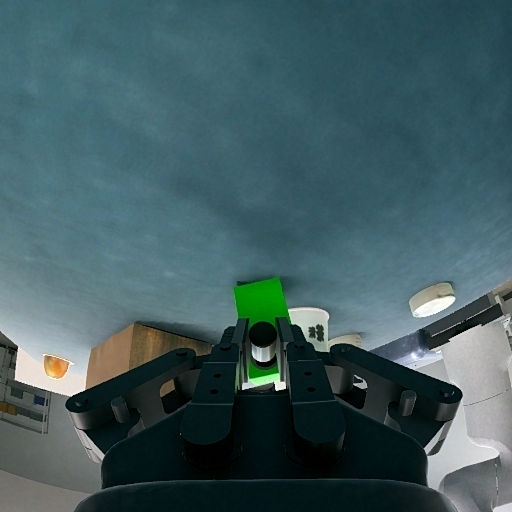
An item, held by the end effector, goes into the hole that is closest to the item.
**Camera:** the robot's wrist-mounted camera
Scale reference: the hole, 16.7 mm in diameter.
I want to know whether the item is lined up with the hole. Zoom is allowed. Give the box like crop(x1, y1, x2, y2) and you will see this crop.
crop(220, 310, 320, 410)
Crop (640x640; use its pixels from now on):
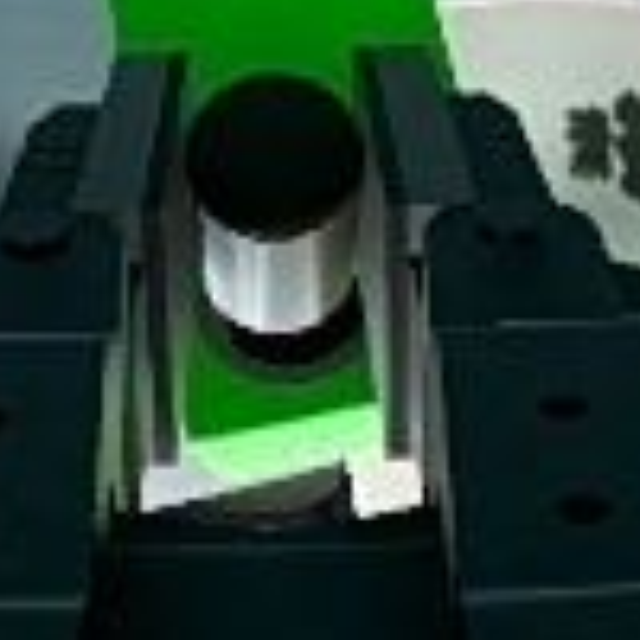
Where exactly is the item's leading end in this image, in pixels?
x=277, y=257
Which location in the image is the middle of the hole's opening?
x=289, y=289
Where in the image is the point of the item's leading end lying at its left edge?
x=198, y=257
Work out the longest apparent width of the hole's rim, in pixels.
160 px
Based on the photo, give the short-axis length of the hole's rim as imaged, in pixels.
151 px
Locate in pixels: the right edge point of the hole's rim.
x=369, y=286
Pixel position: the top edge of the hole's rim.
x=288, y=214
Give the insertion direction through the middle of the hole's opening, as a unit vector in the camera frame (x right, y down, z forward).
[0.11, 0.57, 0.82]
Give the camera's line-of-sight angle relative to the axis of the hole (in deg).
14 degrees
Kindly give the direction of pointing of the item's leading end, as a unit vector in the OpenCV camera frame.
[0.03, 0.57, 0.82]
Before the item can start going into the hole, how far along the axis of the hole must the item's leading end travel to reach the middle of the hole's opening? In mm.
Unclear when looking along the axis: roughly 8 to 27 mm. A look from the side would settle it.
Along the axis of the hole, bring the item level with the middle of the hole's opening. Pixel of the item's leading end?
x=286, y=282
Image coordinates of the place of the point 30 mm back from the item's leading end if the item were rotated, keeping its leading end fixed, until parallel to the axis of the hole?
x=246, y=168
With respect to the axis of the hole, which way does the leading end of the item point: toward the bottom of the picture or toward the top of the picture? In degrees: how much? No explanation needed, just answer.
0 degrees
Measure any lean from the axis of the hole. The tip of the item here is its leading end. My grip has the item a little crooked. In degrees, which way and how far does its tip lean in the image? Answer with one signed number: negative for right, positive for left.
4°
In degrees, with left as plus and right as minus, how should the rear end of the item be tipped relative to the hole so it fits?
+4°
